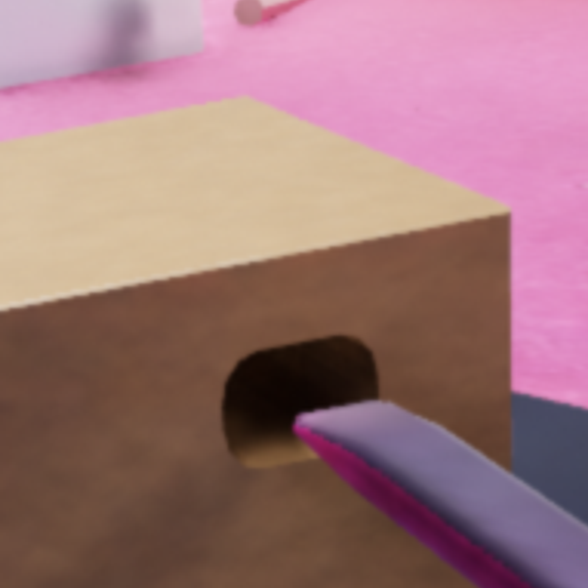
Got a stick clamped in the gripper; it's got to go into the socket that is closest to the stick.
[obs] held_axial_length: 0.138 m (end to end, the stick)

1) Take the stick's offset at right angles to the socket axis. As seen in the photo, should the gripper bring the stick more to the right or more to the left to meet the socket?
It should bring it more to the right.
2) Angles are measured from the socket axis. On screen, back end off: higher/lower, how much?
Lower, 1.8°
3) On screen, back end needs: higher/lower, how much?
Higher, 1.8°
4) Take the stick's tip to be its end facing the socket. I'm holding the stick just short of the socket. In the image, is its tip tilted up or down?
Up
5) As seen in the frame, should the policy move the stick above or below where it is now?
Below
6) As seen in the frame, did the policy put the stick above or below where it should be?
Above
